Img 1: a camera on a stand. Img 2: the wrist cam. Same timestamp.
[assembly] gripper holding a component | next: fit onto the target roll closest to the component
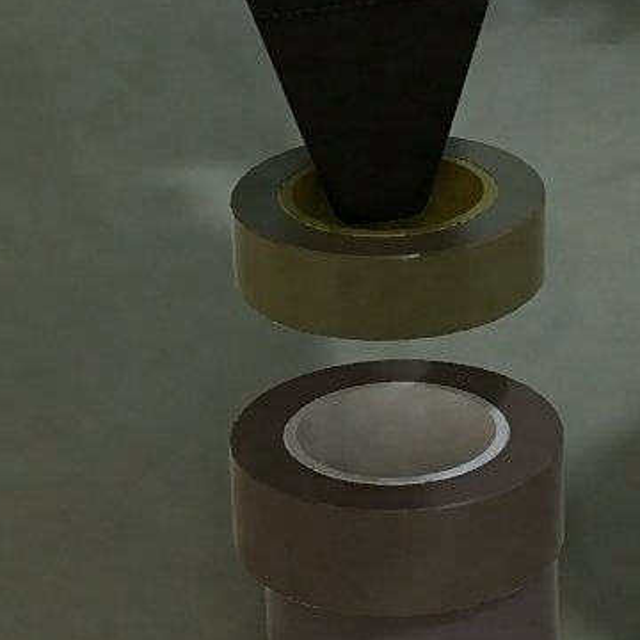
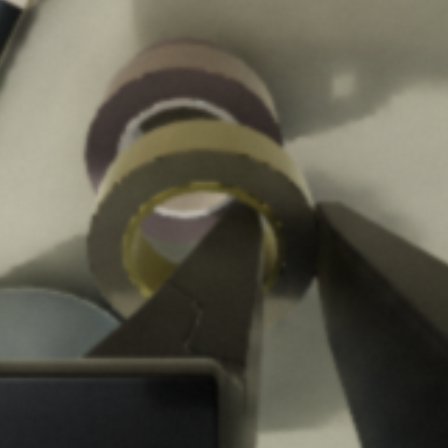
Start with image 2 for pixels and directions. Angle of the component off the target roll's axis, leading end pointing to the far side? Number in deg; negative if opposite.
0
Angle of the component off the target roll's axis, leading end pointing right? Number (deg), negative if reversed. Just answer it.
0
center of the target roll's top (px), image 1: [396, 430]
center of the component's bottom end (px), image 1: [390, 275]
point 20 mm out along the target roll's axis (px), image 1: [392, 283]
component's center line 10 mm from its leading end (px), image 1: [388, 199]
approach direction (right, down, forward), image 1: [0.01, 0.89, 0.46]
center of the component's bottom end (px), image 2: [203, 214]
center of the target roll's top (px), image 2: [184, 160]
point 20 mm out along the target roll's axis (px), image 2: [182, 217]
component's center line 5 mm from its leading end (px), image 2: [203, 231]
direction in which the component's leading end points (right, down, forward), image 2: [0.00, -0.37, 0.93]
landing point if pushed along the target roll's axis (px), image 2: [202, 161]
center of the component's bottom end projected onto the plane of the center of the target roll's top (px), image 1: [394, 417]
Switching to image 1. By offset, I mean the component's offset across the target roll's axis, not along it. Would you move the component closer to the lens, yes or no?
Yes
